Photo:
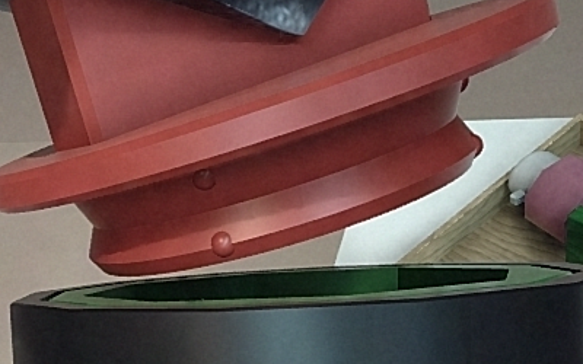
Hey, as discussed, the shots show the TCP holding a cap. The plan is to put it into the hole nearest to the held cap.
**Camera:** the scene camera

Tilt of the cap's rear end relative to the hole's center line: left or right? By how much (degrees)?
12.8° left
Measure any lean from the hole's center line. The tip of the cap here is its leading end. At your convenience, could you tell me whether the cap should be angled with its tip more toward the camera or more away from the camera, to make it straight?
Toward
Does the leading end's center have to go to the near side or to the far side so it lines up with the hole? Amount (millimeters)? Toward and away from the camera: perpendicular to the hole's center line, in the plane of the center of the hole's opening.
Hard to tell from this view: somewhere between 2 mm to the near side and 9 mm to the far side. A closer look or another angle would help.
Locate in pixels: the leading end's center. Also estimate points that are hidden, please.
[275, 213]
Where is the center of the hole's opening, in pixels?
[291, 282]
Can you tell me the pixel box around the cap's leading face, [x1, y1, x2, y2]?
[95, 150, 486, 279]
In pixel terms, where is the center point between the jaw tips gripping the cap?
[271, 18]
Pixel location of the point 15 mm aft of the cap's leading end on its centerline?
[239, 77]
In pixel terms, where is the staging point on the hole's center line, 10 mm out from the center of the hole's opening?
[289, 190]
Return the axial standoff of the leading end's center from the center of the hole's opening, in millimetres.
8
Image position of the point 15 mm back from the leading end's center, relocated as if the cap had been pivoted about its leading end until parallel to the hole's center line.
[272, 71]
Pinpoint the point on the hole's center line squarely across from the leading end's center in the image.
[290, 212]
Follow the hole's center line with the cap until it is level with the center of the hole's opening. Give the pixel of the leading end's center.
[277, 283]
